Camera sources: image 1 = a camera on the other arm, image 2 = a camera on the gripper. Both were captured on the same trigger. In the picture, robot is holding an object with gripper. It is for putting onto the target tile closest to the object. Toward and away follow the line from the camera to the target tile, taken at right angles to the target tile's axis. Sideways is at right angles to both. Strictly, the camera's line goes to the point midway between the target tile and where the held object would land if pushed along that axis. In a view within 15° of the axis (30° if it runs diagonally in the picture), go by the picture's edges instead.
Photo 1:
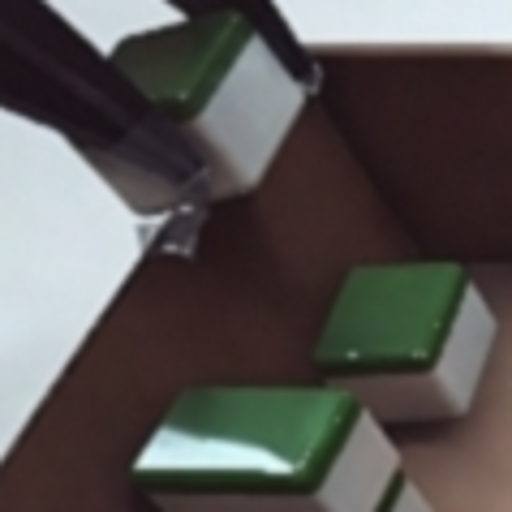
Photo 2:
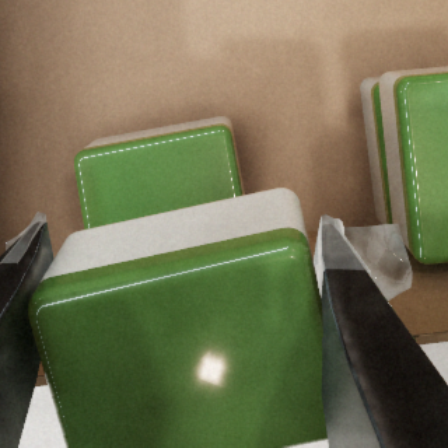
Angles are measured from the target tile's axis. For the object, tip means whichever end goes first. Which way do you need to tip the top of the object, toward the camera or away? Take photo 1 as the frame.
toward
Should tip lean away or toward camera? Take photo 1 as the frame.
away
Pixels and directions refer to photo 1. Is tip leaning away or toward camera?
toward
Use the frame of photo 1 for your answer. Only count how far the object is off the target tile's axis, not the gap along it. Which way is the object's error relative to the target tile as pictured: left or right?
Left
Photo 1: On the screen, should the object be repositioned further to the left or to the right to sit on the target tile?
It should be repositioned further to the right.
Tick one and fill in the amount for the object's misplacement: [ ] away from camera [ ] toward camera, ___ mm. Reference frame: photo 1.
Toward camera, 8 mm
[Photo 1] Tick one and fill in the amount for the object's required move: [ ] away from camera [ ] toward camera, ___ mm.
Away from camera, 8 mm
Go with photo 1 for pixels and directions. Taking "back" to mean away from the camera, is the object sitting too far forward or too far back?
too far forward
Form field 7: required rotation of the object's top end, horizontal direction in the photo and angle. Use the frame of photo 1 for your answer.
Right, 6°
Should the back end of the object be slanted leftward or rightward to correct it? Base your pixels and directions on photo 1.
It should be slanted rightward.
